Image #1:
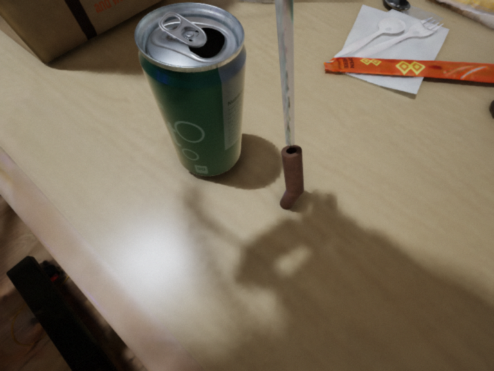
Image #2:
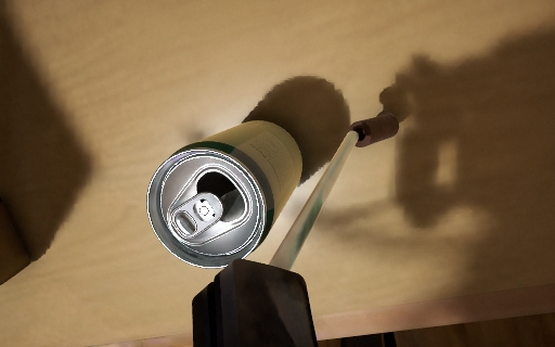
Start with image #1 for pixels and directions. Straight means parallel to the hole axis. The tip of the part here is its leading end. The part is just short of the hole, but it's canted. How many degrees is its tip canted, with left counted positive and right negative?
+2°

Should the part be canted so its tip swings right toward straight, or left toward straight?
Right

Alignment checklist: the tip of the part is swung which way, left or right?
left

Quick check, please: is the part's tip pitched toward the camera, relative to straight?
No

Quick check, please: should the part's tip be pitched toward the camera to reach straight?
Yes
